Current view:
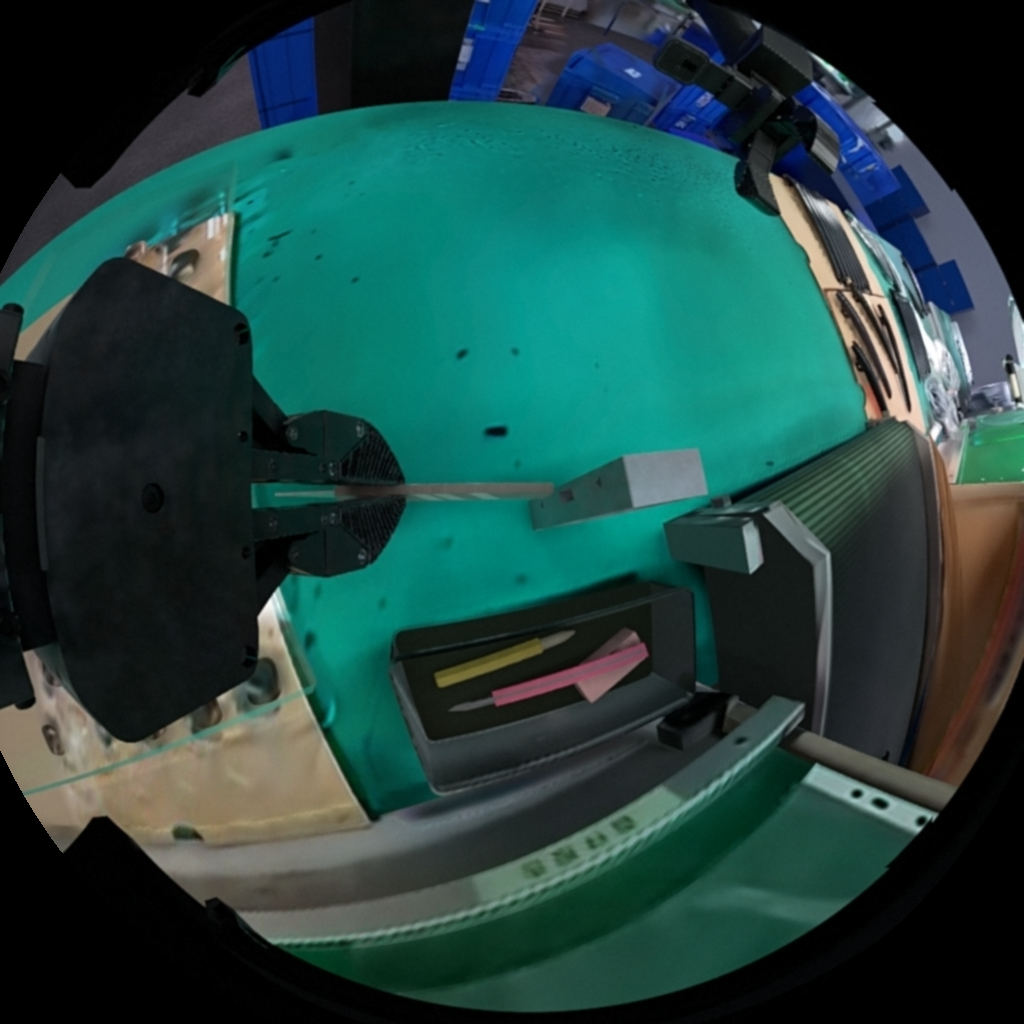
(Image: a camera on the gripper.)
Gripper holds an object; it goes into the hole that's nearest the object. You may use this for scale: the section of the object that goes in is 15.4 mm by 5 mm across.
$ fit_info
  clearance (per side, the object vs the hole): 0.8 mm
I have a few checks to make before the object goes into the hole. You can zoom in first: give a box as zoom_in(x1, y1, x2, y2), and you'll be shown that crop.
zoom_in(460, 410, 620, 570)
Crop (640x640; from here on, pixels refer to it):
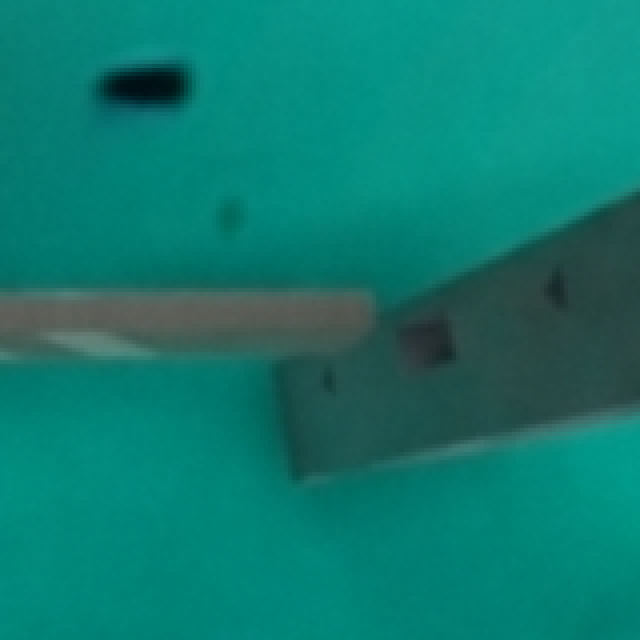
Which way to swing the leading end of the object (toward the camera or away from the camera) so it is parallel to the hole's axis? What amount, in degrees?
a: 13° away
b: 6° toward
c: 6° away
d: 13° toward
c
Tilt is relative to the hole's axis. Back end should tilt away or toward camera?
toward
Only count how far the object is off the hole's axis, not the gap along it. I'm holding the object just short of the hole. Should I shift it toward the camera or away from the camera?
I should shift it toward the camera.
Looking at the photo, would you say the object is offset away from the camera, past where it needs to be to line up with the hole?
Yes
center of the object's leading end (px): [361, 322]
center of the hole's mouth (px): [424, 343]
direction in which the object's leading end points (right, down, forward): [0.98, -0.02, 0.17]
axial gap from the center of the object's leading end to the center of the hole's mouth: 5.3 mm
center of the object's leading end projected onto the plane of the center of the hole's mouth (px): [397, 317]
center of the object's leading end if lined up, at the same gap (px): [386, 349]
